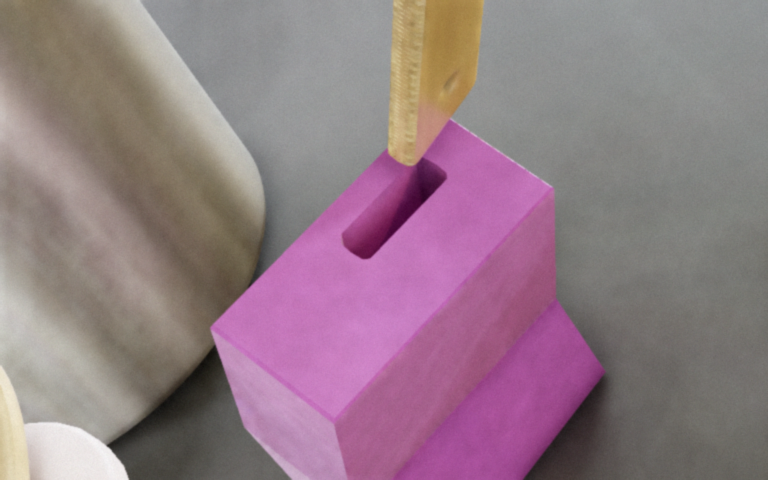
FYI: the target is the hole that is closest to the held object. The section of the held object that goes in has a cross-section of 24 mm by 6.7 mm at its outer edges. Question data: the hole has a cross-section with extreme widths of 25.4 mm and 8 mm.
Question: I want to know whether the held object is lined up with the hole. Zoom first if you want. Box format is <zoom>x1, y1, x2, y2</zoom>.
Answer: <zoom>290, 0, 650, 360</zoom>
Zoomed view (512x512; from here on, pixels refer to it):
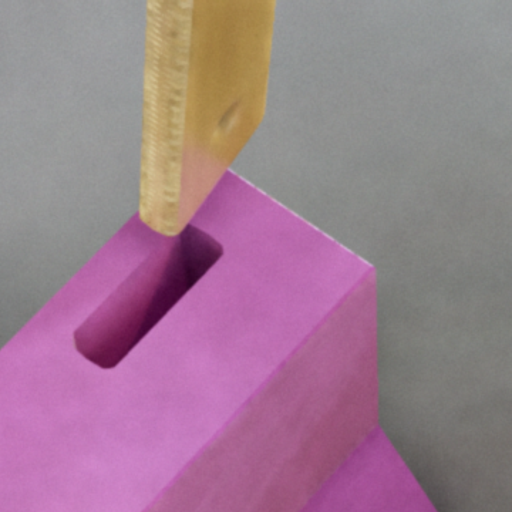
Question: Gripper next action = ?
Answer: Swing the held object's rear end 4° left and 12° away from the camera, pivoting on its leading end. Twist it 7° clockwise, as seen from its rear end. Move the held object 10 mm left and 15 mm towards the camera. Then guide it straight in.
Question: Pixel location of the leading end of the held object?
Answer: [201, 170]
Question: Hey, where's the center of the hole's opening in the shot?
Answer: [147, 295]
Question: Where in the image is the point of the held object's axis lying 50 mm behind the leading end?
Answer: [217, 11]
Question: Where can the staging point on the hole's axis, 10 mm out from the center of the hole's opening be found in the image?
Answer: [141, 256]
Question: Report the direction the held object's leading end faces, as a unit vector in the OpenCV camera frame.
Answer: [-0.01, 0.32, 0.95]
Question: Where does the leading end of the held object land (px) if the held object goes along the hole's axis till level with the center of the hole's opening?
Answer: [204, 192]
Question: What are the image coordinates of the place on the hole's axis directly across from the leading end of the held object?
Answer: [143, 273]
